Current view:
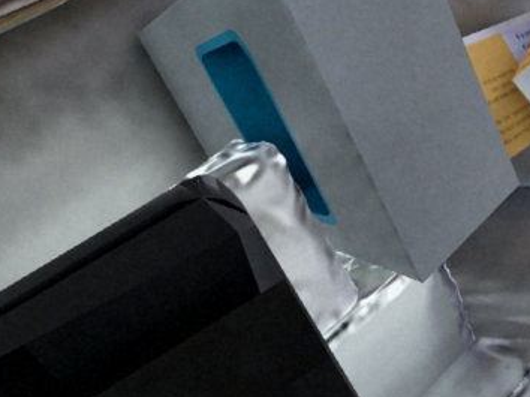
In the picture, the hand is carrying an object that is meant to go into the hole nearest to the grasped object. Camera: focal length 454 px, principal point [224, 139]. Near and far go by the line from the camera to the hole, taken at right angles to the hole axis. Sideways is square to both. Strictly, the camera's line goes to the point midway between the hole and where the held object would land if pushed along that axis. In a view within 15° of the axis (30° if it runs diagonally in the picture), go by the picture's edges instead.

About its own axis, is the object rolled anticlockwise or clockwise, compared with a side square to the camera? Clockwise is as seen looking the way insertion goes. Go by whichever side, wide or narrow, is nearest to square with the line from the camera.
clockwise

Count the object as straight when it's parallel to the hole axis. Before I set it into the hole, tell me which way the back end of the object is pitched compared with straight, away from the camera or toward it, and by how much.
Away from the camera by 2.4°

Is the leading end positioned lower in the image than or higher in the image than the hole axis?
lower

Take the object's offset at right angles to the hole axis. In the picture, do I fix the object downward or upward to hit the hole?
Fix it upward in the picture.

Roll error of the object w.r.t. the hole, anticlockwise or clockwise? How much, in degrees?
clockwise, 1.3°

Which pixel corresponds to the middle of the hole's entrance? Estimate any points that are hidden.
[263, 133]

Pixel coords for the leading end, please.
[301, 213]

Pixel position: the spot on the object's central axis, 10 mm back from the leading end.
[277, 233]

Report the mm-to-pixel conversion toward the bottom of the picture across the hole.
3.3

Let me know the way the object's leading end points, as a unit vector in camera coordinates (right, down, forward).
[0.78, -0.55, 0.31]

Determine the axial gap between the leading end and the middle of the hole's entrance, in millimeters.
5.0 mm

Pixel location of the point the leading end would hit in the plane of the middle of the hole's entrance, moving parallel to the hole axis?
[313, 203]

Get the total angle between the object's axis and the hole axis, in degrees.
2.4°
